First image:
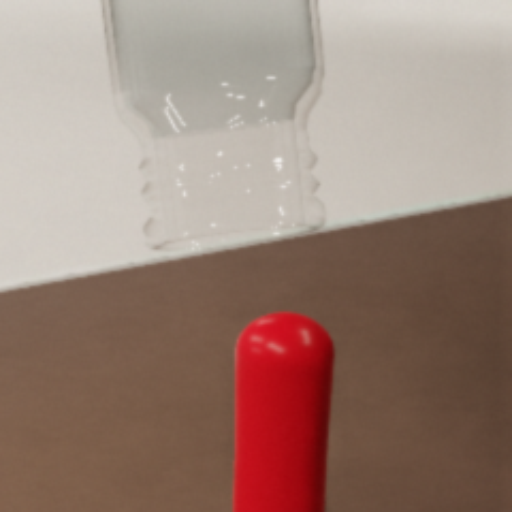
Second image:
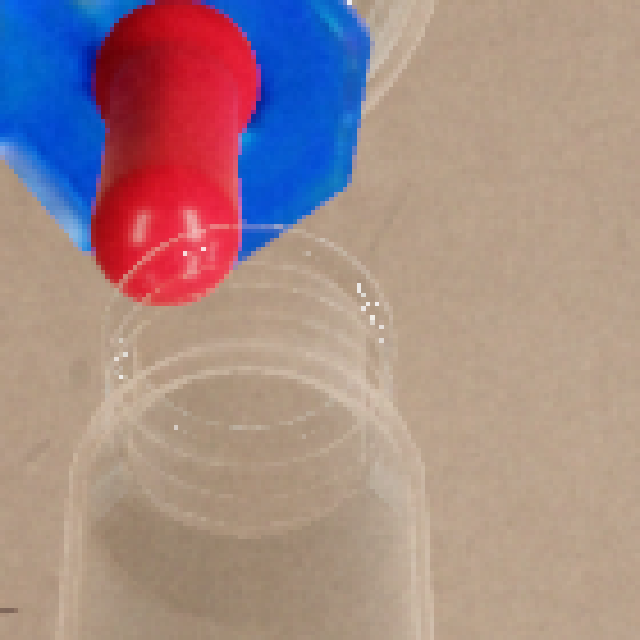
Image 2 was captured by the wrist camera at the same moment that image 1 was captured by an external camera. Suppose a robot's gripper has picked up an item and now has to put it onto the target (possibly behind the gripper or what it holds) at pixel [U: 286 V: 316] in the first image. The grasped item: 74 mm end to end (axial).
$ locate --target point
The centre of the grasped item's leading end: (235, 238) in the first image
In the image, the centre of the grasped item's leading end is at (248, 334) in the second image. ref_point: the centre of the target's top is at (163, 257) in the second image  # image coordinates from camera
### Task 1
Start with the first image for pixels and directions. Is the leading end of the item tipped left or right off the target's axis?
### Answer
right
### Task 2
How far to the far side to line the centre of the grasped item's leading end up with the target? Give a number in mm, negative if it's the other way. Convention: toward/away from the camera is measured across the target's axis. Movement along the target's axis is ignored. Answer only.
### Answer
2.8
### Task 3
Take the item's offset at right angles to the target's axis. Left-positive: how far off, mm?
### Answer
6.7 mm
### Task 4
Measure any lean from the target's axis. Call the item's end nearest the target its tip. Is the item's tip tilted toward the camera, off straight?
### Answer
Yes.
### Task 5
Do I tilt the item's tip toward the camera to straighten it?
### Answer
No.
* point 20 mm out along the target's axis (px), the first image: (291, 166)
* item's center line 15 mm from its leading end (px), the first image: (222, 121)
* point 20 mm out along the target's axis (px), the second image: (156, 361)
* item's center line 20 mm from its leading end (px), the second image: (246, 504)
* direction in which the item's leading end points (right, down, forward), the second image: [0.02, -0.70, 0.71]
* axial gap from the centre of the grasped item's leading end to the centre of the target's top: 11.1 mm
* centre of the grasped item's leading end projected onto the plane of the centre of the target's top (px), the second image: (248, 277)
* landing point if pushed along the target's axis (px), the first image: (233, 321)
